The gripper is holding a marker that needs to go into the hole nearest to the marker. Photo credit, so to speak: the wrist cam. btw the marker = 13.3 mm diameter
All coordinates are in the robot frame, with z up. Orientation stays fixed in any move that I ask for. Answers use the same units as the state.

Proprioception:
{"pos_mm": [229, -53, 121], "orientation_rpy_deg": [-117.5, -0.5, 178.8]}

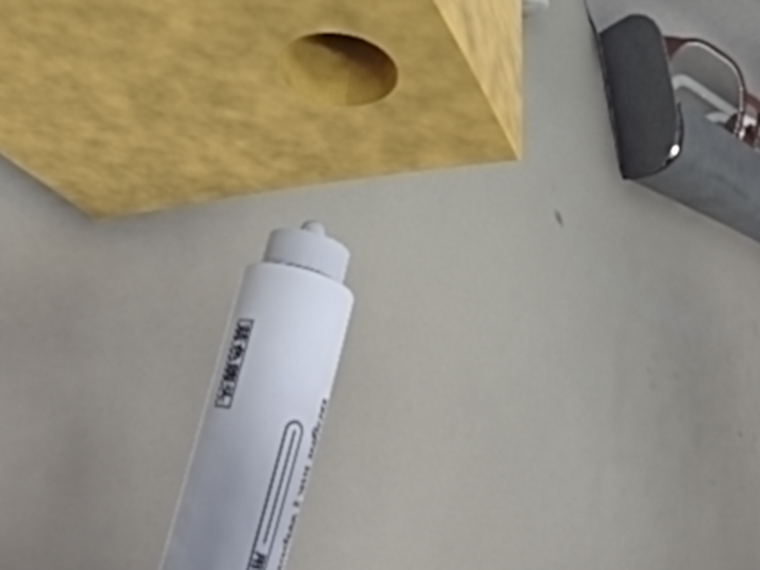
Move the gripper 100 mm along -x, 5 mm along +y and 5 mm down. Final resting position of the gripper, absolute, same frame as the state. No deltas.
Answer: [129, -48, 116]
